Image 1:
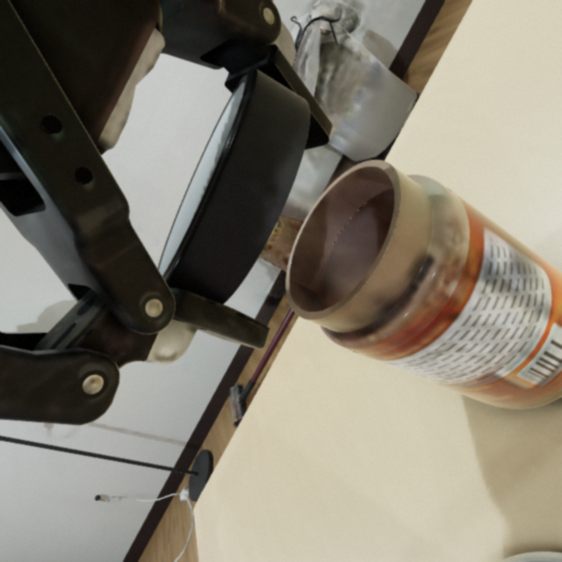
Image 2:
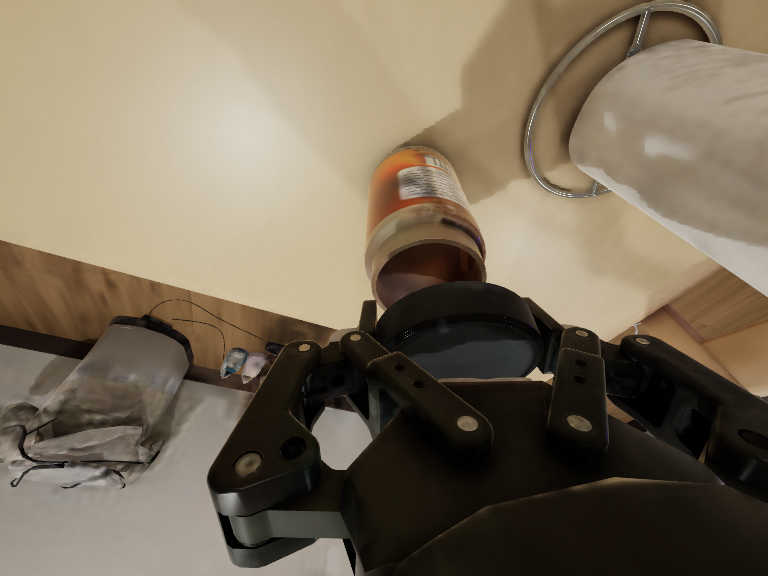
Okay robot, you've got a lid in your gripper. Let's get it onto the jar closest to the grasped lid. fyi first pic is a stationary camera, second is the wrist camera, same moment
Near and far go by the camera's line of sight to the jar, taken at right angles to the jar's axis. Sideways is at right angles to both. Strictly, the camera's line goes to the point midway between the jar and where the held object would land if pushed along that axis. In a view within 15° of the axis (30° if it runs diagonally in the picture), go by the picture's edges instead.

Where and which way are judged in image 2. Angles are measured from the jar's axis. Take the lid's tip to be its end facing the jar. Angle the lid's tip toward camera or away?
away
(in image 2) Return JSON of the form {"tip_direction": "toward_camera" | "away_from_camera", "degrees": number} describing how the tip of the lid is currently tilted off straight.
{"tip_direction": "toward_camera", "degrees": 3}
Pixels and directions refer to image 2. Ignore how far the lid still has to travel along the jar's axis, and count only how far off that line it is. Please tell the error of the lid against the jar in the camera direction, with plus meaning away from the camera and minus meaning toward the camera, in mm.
-1.0 mm
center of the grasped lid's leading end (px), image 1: (247, 207)
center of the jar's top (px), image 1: (333, 238)
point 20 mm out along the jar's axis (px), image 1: (291, 215)
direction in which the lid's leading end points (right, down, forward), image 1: [0.86, 0.36, 0.37]
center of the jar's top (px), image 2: (428, 286)
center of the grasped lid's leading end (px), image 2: (450, 334)
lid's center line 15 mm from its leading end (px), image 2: (456, 362)
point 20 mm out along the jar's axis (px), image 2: (432, 312)
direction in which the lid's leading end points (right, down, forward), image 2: [-0.02, -0.72, 0.69]
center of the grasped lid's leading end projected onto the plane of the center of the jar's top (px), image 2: (439, 282)
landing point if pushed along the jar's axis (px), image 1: (333, 252)
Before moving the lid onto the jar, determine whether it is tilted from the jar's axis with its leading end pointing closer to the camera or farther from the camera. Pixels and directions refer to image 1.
closer
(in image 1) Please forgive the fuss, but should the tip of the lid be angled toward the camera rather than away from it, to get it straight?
No
